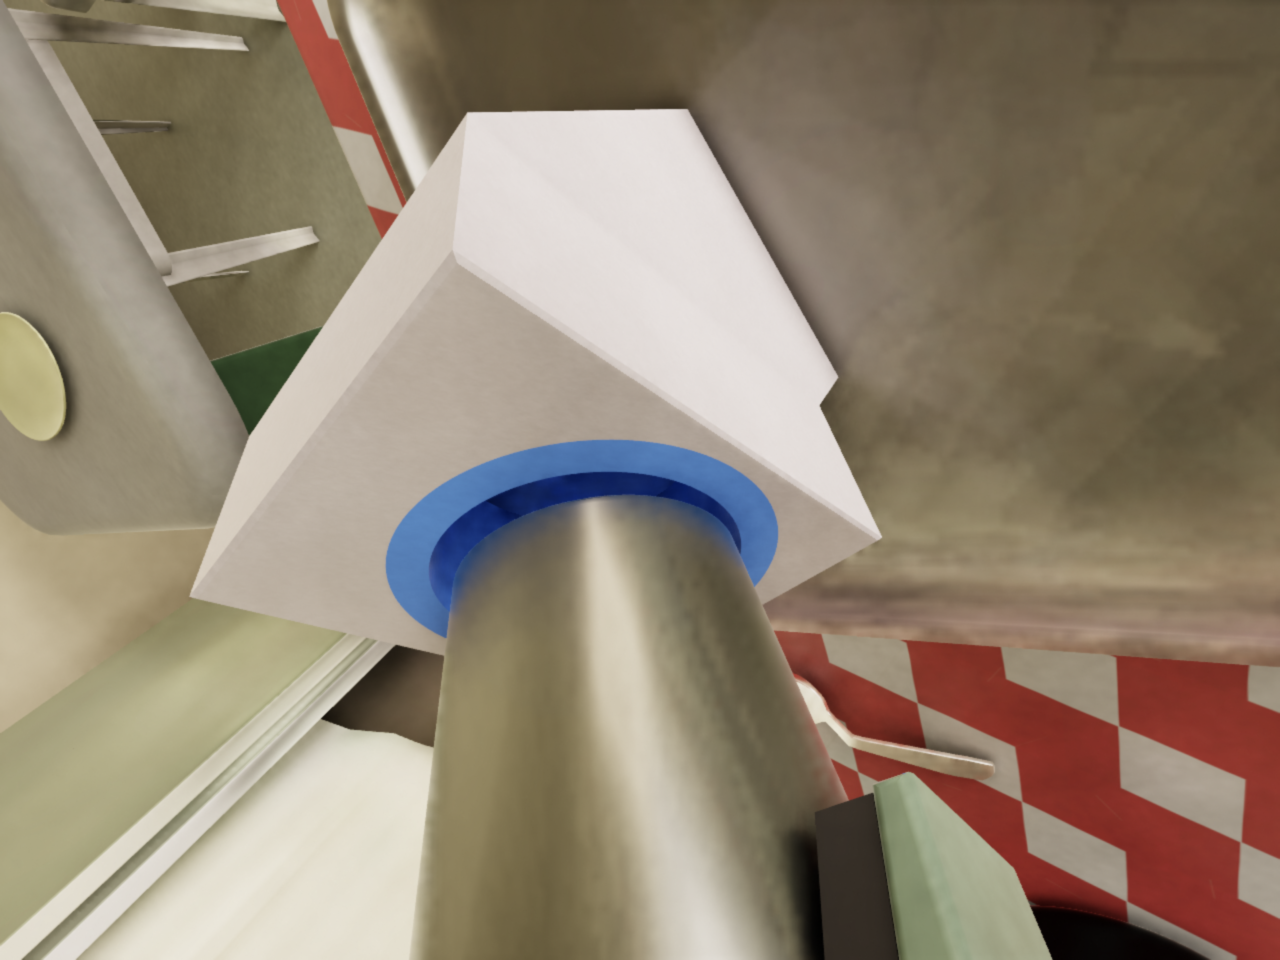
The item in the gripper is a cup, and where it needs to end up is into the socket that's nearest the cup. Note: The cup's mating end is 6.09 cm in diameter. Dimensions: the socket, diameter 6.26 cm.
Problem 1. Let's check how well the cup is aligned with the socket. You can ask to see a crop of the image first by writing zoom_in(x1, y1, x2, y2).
zoom_in(320, 260, 1020, 960)
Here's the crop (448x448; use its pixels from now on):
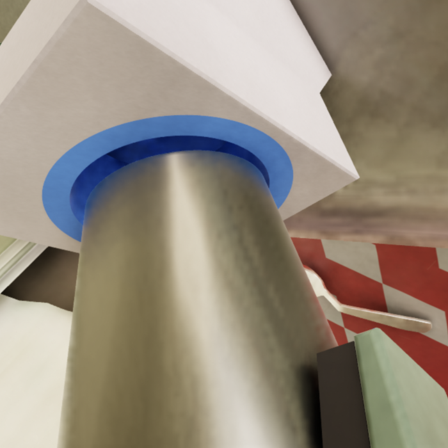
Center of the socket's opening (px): (173, 200)
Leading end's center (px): (178, 203)
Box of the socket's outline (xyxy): [69, 136, 269, 246]
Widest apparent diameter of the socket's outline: 200 px
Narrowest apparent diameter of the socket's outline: 109 px
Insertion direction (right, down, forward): [-0.14, -0.76, 0.64]
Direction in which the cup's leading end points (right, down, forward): [-0.18, -0.78, 0.60]
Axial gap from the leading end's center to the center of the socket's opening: 4 mm
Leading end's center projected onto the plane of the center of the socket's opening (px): (176, 192)
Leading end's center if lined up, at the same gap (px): (174, 212)
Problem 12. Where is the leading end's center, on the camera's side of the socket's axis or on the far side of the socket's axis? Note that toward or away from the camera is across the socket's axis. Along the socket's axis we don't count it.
Camera's side
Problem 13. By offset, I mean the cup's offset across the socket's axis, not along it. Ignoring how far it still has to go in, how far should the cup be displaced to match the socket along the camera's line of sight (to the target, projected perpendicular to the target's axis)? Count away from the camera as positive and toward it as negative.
+5 mm
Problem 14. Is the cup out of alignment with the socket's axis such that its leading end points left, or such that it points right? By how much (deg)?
Left, 2°
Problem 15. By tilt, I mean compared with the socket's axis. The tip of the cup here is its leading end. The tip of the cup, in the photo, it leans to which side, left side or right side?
left
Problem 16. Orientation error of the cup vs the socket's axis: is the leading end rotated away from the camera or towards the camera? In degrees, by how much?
Towards, 2°
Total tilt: 3°
